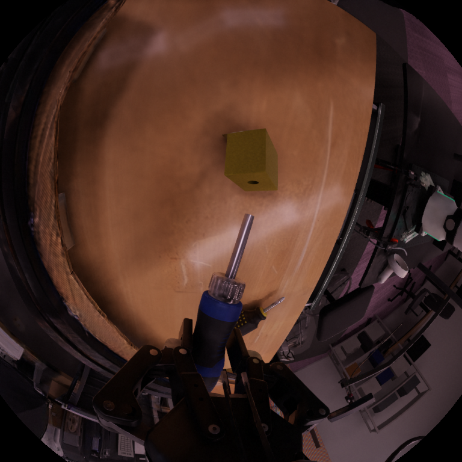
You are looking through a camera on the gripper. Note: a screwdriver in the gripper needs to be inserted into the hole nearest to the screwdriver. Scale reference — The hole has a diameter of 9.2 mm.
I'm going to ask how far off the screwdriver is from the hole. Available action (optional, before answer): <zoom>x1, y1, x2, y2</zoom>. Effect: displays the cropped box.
<zoom>200, 150, 300, 250</zoom>
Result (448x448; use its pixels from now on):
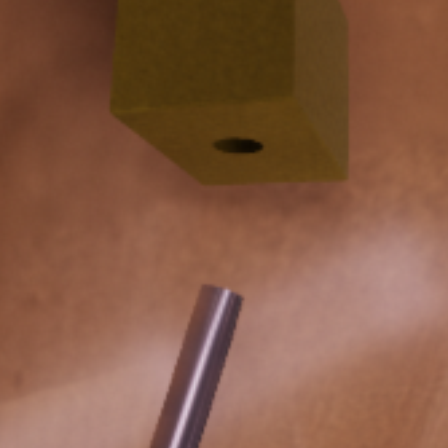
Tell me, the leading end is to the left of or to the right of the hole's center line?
left
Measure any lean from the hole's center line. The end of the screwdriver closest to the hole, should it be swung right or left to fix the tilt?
It should be swung left.
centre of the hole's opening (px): [238, 146]
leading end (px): [222, 291]
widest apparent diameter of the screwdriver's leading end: 44 px
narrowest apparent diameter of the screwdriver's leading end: 7 px
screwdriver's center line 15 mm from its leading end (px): [197, 372]
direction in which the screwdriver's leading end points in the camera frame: [0.30, -0.95, 0.05]
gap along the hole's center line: 26.5 mm
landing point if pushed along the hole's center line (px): [229, 148]
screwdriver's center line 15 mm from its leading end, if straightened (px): [218, 376]
